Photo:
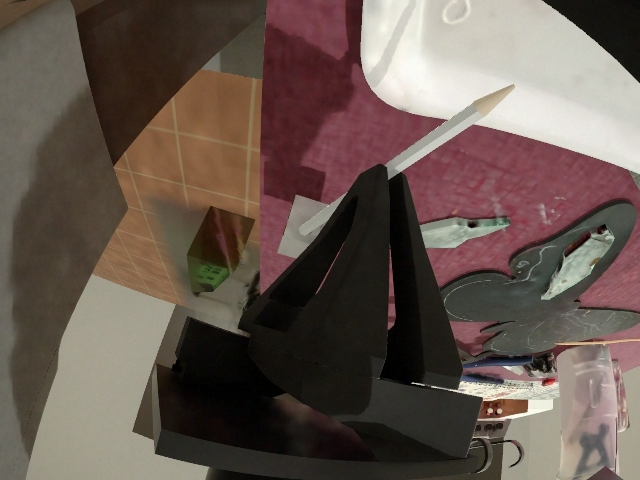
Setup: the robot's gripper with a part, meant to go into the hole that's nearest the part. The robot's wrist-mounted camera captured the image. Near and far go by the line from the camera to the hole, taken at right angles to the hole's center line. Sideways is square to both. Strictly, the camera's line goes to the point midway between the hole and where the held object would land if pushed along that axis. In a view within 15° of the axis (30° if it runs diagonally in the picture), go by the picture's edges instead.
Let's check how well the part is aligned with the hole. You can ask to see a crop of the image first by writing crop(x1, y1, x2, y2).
crop(270, 200, 370, 300)
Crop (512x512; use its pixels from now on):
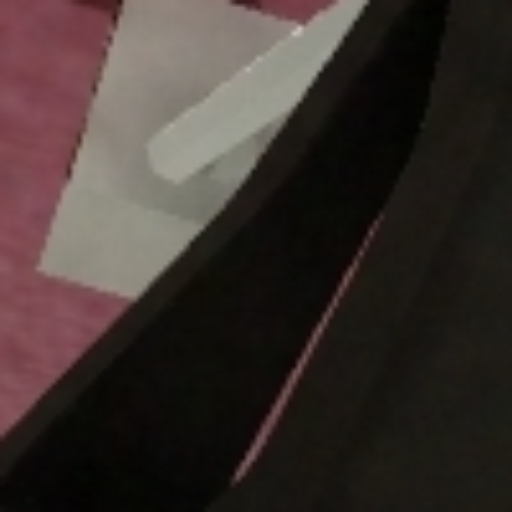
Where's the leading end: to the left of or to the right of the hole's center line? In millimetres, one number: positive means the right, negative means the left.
-3.5
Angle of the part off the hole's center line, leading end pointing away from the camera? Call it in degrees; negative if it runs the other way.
-9
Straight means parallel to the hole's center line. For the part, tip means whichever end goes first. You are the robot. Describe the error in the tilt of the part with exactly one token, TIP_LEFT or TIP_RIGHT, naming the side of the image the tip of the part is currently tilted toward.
TIP_LEFT
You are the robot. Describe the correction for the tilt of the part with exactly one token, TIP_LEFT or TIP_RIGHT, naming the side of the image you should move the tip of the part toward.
TIP_RIGHT
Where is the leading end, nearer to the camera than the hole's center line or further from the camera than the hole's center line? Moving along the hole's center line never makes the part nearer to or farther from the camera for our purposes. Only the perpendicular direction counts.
nearer
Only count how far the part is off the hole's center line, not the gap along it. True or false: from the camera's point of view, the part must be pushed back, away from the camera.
True
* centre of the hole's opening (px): [215, 139]
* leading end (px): [171, 155]
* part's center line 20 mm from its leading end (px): [268, 87]
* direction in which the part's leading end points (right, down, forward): [-0.51, 0.31, 0.80]
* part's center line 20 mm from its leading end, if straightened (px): [206, 82]
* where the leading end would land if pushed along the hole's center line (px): [159, 180]
